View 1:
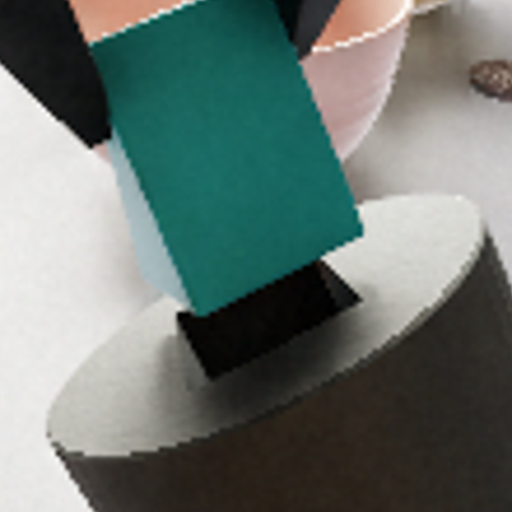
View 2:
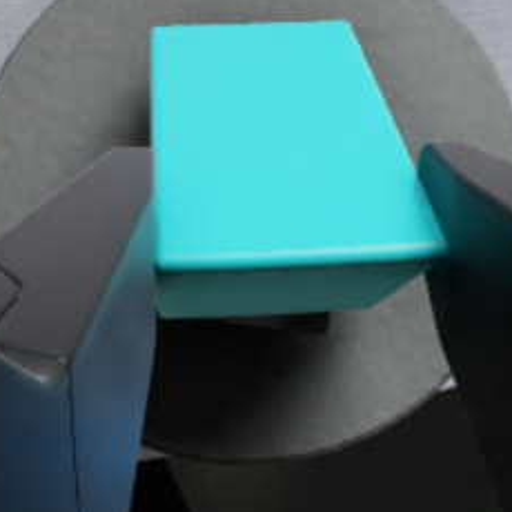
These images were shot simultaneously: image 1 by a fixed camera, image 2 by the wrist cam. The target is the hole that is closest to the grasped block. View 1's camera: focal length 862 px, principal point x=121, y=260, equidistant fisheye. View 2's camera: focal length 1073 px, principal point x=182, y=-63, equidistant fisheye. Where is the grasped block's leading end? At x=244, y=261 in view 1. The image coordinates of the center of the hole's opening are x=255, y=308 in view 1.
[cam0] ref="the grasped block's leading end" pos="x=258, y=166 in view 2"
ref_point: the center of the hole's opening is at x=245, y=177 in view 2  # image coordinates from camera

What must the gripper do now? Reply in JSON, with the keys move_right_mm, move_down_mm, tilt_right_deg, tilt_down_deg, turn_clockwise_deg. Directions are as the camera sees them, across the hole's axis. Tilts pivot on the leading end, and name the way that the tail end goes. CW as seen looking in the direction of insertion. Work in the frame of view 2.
{"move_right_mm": -1.9, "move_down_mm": -0.6, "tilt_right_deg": -5, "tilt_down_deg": 1, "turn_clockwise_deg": 12}
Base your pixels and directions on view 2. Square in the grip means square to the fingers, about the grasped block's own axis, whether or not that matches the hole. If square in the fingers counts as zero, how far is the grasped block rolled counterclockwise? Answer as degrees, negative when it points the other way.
+1
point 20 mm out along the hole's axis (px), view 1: x=201, y=204
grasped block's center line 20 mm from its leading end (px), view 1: x=196, y=149
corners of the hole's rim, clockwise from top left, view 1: x=173, y=314, x=306, y=244, x=364, y=300, x=187, y=393
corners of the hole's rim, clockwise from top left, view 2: x=171, y=30, x=363, y=54, x=327, y=335, x=119, y=304
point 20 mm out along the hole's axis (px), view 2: x=242, y=138
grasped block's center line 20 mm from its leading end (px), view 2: x=271, y=121
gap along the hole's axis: 8.4 mm
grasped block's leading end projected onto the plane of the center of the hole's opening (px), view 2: x=259, y=181
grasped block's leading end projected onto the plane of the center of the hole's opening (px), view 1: x=266, y=303
